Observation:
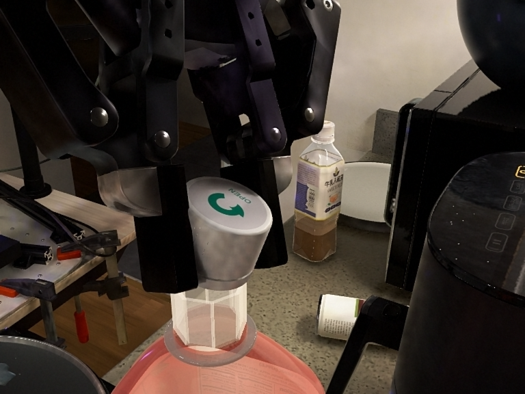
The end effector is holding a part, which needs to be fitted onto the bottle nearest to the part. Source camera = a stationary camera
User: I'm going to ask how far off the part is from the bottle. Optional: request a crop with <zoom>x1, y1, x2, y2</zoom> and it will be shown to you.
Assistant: <zoom>130, 150, 310, 330</zoom>
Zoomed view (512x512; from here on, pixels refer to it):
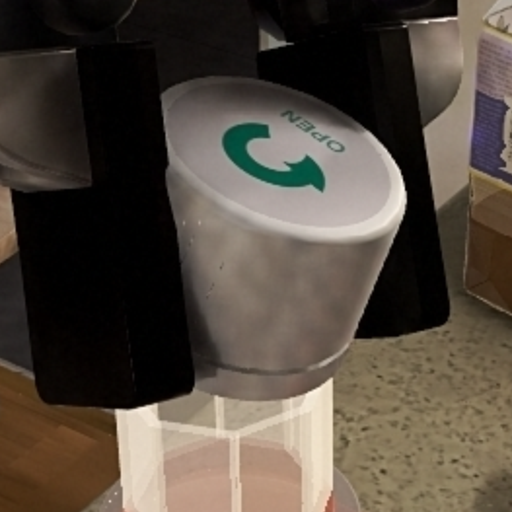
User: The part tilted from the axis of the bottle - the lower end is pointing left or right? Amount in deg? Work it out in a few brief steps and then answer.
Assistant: Lower end at [220, 306]
20 mm back along its center line: [272, 172]
If it were straight, that would be at [217, 156]
The difference has a component of 54.4 px right
At about 9.01 px/mm, that's 54.4 / 9.01 = 6.0 mm
Its upper end leans asin(6.0 / 20) = 17° that way, so its lower end points left
Answer: left, 17 deg
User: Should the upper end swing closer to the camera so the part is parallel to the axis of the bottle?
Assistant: no
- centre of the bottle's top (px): [223, 370]
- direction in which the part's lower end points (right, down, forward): [-0.34, 0.80, 0.50]
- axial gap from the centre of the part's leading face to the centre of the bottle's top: 9.4 mm
